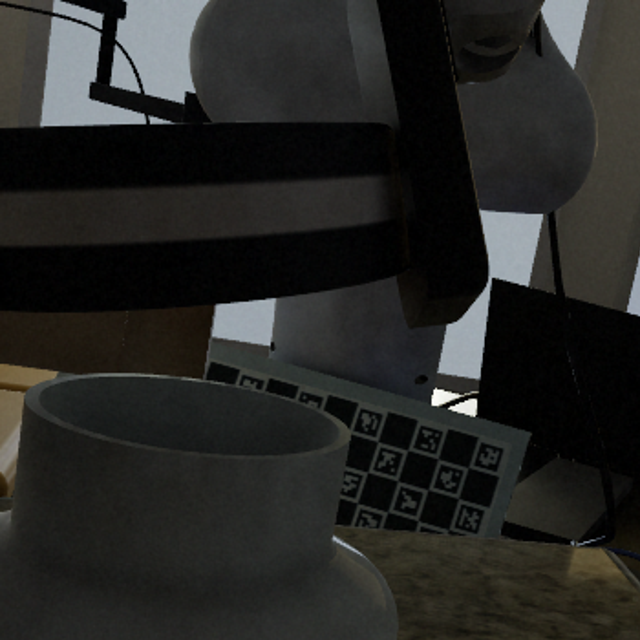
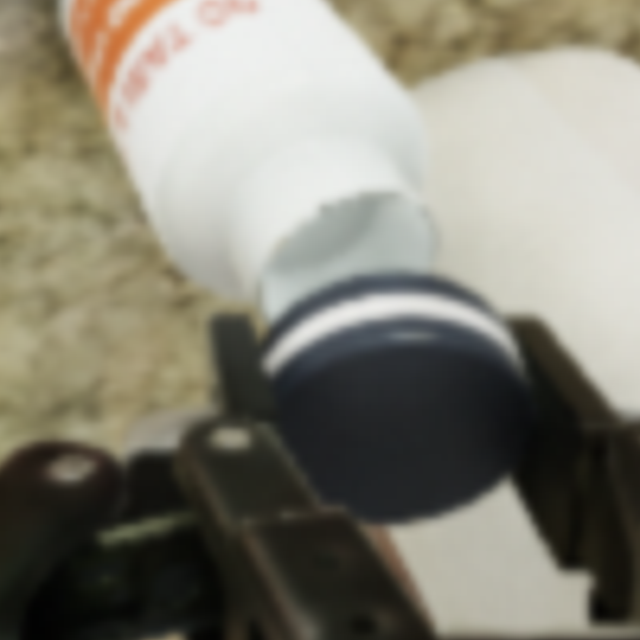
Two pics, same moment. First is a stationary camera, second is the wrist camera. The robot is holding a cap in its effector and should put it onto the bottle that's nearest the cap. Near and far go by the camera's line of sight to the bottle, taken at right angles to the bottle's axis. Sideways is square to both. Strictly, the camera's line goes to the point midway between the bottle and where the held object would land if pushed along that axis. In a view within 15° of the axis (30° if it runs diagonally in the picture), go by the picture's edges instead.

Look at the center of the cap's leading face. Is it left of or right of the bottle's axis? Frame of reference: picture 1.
left

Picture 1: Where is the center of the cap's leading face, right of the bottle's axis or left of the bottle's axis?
left

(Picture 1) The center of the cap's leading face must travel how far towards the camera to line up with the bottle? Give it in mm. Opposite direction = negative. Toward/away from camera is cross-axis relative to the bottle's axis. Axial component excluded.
-6.5

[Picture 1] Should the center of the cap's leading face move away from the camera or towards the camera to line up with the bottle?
away

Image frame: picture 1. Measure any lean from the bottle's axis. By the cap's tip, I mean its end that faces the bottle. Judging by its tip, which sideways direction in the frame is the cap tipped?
Right

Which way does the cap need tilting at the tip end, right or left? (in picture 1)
Left
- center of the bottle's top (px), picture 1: (199, 412)
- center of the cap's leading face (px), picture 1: (208, 279)
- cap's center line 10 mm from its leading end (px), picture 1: (190, 176)
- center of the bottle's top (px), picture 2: (348, 271)
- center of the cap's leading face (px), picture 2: (380, 369)
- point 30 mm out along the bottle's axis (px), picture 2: (438, 408)
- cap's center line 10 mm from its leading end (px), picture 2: (391, 418)
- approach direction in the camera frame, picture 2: [-0.29, -0.59, 0.76]
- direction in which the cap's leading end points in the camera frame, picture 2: [0.00, -0.59, 0.81]
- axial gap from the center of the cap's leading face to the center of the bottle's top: 15.6 mm
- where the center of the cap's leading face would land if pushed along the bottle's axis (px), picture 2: (338, 302)
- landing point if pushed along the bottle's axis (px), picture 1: (187, 427)

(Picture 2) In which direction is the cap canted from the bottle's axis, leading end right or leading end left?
right

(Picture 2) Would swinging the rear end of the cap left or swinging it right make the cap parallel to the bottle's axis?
right
